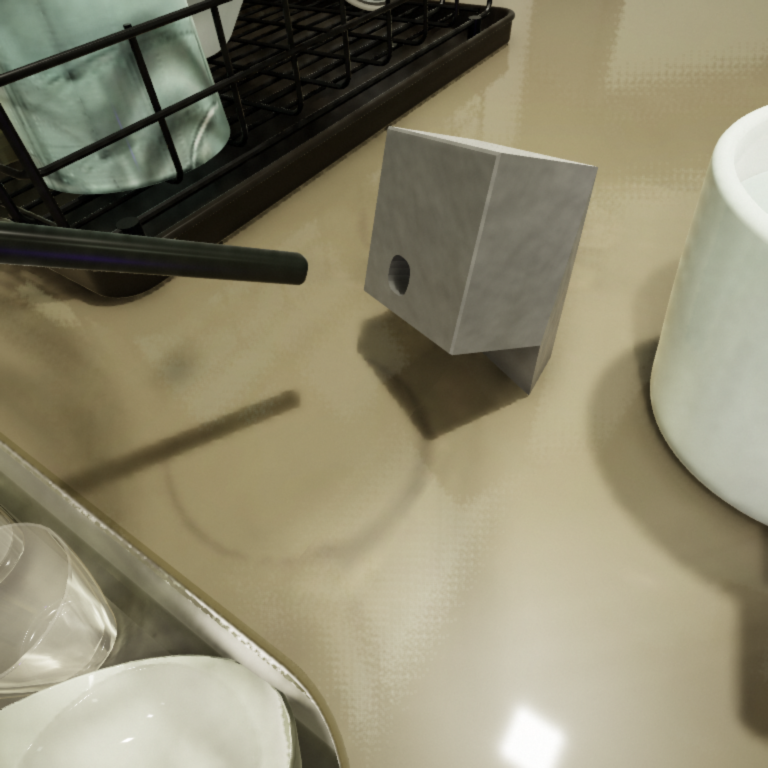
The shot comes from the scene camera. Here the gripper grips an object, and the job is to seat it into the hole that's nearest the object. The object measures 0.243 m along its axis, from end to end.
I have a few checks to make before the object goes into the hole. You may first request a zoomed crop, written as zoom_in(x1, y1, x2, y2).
zoom_in(140, 70, 440, 370)
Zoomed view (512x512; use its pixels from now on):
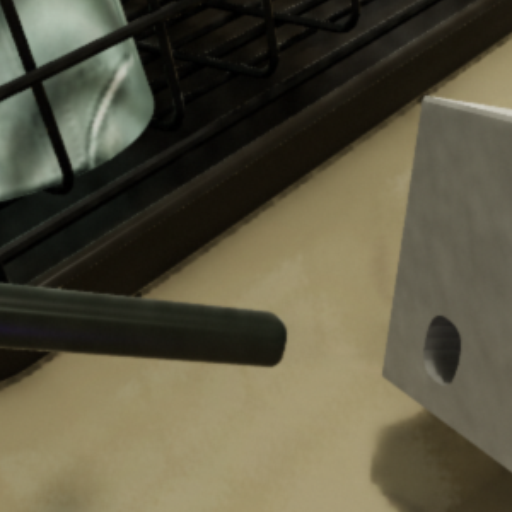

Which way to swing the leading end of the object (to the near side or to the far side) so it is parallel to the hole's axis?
Near side

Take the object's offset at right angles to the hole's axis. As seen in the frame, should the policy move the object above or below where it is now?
Below

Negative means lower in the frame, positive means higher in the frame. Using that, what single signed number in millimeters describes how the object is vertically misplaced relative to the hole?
+1.7 mm

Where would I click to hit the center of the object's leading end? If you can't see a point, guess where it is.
(278, 340)

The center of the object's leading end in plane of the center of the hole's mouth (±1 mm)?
No

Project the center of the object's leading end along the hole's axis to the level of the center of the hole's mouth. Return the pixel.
(428, 339)

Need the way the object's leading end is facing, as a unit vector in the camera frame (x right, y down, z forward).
[0.82, -0.04, 0.57]

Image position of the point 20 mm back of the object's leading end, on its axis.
(144, 328)

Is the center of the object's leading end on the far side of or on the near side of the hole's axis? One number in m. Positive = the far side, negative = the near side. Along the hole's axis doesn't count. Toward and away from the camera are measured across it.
+0.0038

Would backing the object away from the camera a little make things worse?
Yes

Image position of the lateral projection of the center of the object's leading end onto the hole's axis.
(289, 352)

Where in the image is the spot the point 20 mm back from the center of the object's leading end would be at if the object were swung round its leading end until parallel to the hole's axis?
(142, 341)

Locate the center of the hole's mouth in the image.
(441, 350)

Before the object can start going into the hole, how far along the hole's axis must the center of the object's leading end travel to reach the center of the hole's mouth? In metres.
0.0262 m
